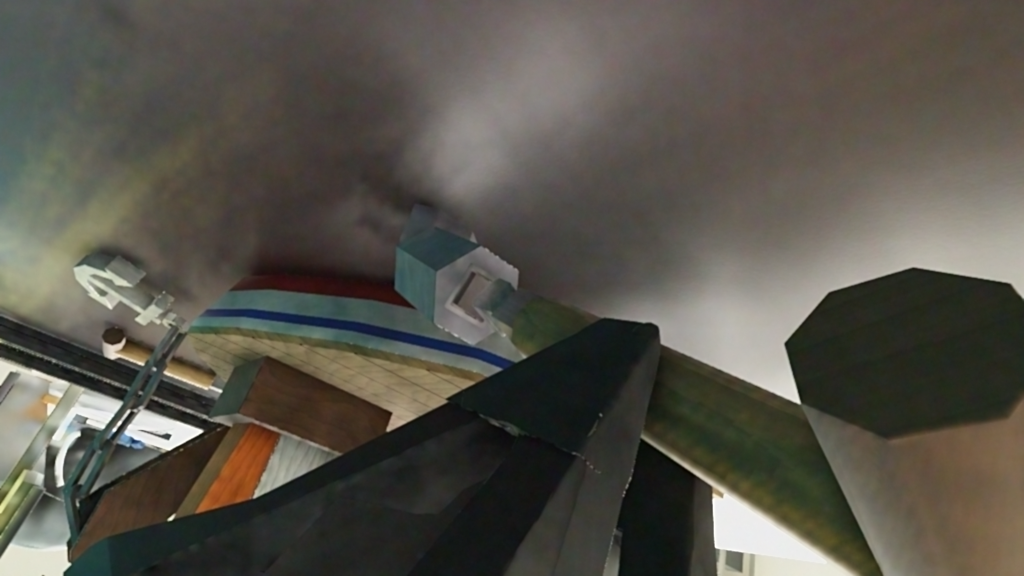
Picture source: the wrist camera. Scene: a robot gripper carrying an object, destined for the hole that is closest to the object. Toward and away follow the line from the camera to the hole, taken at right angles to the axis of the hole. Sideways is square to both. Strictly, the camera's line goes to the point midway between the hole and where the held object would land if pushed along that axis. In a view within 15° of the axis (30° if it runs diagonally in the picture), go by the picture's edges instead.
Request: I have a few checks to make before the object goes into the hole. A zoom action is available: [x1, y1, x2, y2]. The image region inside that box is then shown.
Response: [430, 230, 590, 390]
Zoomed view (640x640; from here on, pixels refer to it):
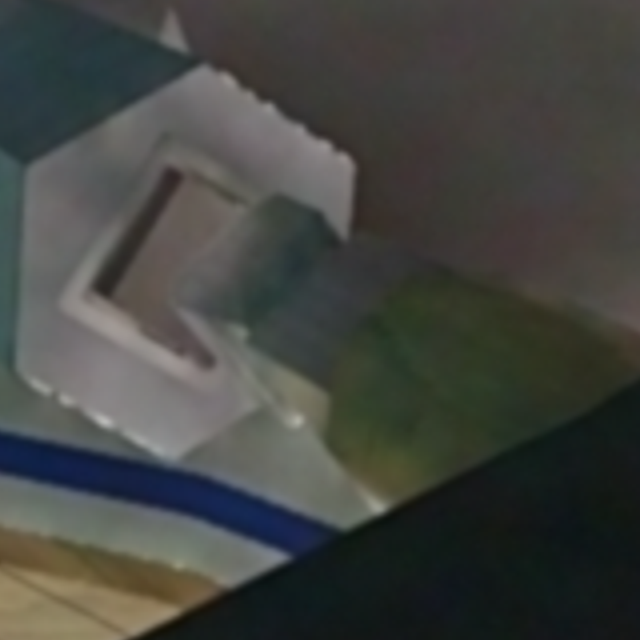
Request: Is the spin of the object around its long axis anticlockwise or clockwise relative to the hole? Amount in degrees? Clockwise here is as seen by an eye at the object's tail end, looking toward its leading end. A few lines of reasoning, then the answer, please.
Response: Across its leading end, its midline runs from x=193, y=327 to x=286, y=240
Matched to the hole, that would run from x=207, y=339 to x=273, y=228
So it's rolled about 18° clockwise
Final answer: Clockwise, 18°
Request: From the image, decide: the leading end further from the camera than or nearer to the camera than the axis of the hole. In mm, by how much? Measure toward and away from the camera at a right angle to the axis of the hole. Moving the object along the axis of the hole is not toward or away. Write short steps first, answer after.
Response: Leading end at x=240, y=283, hole at x=189, y=265
Gap along the axis ≈ 2.9 mm
Pushed straight in, it lands at x=223, y=273
Its miss has a component of 32.8 px further from the camera
Scale that way ≈ 13.4 px/mm
Offset = 32.8 / 13.4 = 2.4 mm
Final answer: Further, 2.4 mm
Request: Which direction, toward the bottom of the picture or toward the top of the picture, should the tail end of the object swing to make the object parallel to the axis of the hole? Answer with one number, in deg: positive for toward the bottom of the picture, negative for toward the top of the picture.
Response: +1
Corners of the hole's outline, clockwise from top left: x=168, y=152, x=295, y=233, x=209, y=374, x=78, y=299
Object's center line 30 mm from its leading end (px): x=475, y=413
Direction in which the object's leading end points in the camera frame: [-0.46, -0.21, 0.86]
